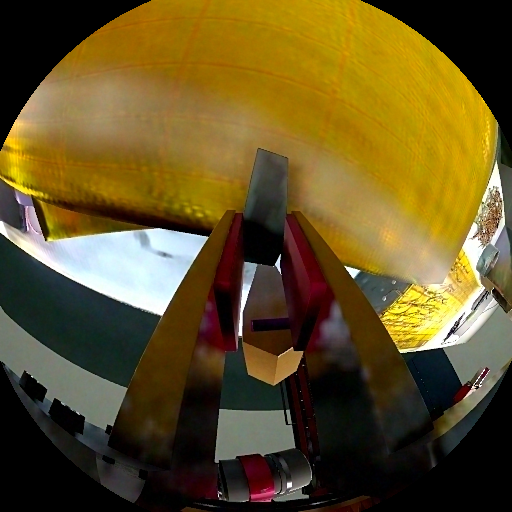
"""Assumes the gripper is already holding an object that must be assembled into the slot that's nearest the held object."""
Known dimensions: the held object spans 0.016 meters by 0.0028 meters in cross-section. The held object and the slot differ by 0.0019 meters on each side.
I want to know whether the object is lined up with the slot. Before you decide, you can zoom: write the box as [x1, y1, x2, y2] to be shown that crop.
[110, 120, 390, 400]
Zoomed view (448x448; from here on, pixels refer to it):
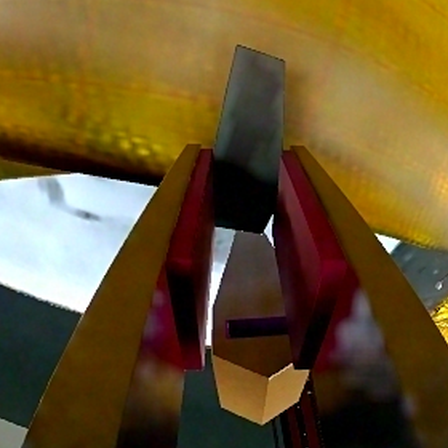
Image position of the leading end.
[244, 231]
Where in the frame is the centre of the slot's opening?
[262, 327]
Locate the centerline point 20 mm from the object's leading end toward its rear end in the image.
[249, 154]
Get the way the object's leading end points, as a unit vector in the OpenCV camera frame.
[-0.04, 0.87, 0.50]
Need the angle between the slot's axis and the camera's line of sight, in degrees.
35
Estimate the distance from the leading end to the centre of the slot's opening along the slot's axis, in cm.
2.87
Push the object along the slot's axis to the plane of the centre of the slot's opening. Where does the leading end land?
[245, 305]
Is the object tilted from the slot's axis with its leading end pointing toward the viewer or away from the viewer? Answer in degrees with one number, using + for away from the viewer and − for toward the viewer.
-5
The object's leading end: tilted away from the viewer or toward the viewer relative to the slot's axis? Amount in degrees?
5° toward
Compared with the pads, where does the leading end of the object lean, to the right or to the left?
left
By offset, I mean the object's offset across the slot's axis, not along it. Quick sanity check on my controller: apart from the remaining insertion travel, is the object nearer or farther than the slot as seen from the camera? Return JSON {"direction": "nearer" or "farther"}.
{"direction": "farther"}
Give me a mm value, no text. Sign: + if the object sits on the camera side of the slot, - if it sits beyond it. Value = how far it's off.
-8.2
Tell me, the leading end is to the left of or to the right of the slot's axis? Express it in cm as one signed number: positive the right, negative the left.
-0.54
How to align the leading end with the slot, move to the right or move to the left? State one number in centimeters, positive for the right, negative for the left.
0.54
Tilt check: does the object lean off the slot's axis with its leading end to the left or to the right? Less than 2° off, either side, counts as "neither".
left
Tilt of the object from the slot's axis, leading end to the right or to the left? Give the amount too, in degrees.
4° left
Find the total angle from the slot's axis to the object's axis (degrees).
6
